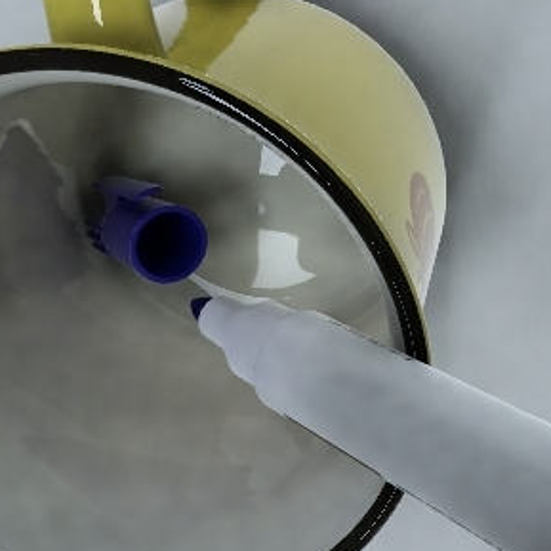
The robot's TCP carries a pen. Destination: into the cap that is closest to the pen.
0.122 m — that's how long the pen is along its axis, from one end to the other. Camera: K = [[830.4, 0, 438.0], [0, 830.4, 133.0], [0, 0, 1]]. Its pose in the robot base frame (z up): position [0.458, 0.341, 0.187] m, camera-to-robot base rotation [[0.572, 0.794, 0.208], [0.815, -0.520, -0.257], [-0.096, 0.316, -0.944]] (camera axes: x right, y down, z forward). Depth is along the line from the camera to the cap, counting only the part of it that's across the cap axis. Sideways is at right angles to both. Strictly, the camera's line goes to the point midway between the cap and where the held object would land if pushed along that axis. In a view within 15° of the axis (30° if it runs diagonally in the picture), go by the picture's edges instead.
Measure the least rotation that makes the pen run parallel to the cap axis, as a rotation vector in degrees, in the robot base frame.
[5, -10, 8]

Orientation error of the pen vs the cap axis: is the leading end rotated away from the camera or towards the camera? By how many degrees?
towards, 14.1°

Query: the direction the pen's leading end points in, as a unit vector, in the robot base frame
[-0.41, -0.68, -0.61]

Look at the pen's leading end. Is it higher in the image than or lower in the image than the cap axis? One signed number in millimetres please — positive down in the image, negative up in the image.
7.2

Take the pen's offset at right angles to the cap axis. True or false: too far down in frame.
True

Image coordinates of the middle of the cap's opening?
(169, 244)

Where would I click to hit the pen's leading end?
(193, 303)

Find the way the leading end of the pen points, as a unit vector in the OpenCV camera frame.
[-0.73, -0.16, 0.66]
